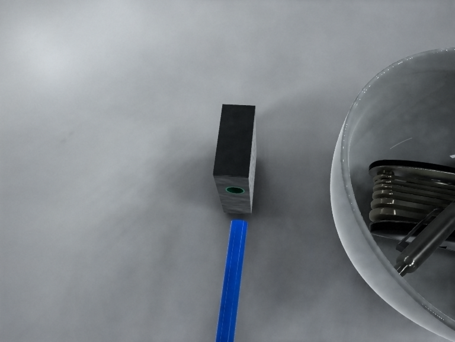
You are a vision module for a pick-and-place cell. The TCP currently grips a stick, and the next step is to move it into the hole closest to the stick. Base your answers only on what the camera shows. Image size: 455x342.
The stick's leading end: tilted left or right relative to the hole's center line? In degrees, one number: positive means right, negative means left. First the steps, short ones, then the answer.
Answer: Leading end at (239,222)
50 mm back along its center line: (226,332)
If it were straight, that would be at (228,332)
The difference has a component of 2.0 px left
At about 2.29 px/mm, that's 2.0 / 2.29 = 0.9 mm
Its back end leans asin(0.9 / 50) = 1° that way, so its leading end points right
Answer: 1
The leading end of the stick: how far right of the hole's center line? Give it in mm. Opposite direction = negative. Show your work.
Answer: Leading end at (239,222), hole at (235,190)
Gap along the axis ≈ 20.8 mm
Pushed straight in, it lands at (243,183)
Its miss has a component of 7.5 px right
Scale that way ≈ 1.89 px/mm
Offset = 7.5 / 1.89 = 4.0 mm
Answer: 4.0
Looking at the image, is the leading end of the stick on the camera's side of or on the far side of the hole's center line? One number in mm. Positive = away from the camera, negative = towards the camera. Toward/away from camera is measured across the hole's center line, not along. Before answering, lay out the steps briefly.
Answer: Leading end at (239,222), hole at (235,190)
Gap along the axis ≈ 20.8 mm
Pushed straight in, it lands at (243,183)
Its miss has a component of 8.1 px towards the camera
Scale that way ≈ 0.7 px/mm
Offset = 8.1 / 0.7 = 11.6 mm
Answer: -11.6
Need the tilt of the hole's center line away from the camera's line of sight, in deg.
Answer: 69°
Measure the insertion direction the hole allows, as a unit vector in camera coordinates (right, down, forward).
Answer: [0.11, -0.91, 0.40]
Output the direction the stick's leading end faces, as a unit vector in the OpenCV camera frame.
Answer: [0.13, -0.91, 0.40]
